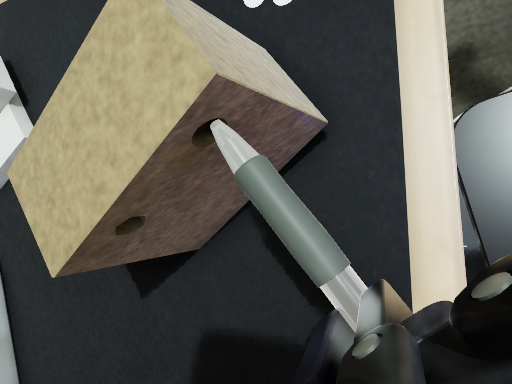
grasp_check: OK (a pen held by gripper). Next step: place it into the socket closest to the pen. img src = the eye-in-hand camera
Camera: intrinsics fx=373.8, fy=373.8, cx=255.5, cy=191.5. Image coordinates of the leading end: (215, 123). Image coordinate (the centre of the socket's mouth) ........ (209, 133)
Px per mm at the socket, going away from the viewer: 1.7
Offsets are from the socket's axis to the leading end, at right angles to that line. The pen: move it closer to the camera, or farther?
Farther
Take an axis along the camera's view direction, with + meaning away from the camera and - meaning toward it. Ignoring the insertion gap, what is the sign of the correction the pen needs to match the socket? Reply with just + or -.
+
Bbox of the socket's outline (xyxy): [191, 117, 227, 147]
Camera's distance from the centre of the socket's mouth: 11.7 cm
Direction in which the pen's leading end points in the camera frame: [-0.59, -0.77, 0.24]
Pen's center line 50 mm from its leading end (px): (320, 260)
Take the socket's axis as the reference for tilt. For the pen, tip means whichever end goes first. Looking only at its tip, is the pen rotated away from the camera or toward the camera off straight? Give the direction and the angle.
Toward the camera, 6°
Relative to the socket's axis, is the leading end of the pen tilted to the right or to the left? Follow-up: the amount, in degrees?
Left, 2 degrees
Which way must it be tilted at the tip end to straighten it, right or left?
right
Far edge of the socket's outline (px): (215, 141)
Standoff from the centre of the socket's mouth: 0.5 mm
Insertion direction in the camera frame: [-0.55, -0.77, 0.34]
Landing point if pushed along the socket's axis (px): (214, 122)
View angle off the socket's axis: 59 degrees
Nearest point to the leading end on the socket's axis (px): (210, 134)
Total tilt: 6 degrees
